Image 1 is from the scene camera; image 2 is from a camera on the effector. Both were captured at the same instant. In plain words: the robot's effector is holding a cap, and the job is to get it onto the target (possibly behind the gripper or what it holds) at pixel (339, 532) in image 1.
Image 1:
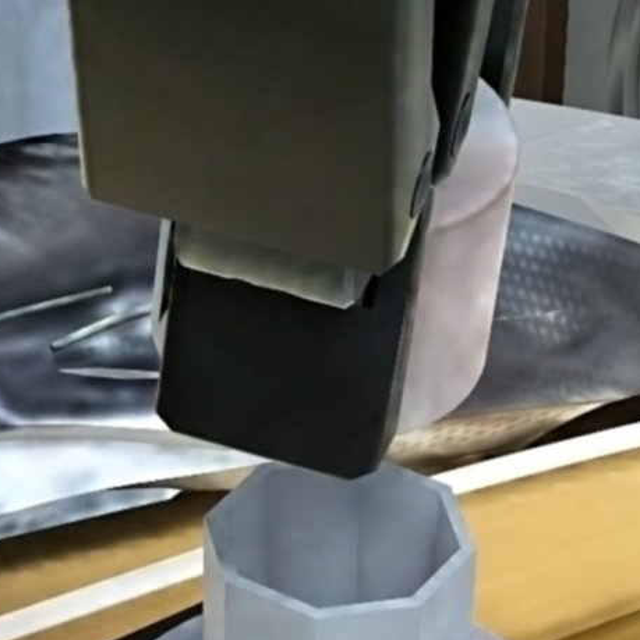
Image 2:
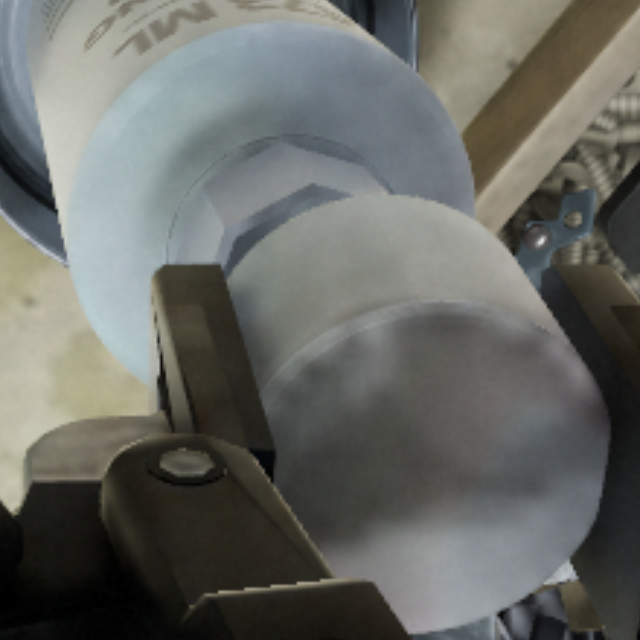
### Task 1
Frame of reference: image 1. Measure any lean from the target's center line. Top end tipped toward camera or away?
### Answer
toward

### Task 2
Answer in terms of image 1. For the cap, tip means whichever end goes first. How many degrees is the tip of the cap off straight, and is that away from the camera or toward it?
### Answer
3°, away from the camera

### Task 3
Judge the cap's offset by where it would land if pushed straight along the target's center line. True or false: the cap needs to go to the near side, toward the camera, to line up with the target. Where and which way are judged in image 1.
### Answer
True

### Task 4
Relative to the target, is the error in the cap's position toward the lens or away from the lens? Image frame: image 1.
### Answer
Away from the lens

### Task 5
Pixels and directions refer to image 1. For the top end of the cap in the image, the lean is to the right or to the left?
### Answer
right

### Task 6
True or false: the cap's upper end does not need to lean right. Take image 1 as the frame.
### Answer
true

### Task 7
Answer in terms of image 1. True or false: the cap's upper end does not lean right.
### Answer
false

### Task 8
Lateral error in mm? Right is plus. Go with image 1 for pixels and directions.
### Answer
-2.6 mm

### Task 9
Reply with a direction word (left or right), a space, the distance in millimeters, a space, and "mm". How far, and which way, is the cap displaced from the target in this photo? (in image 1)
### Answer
left 2.6 mm
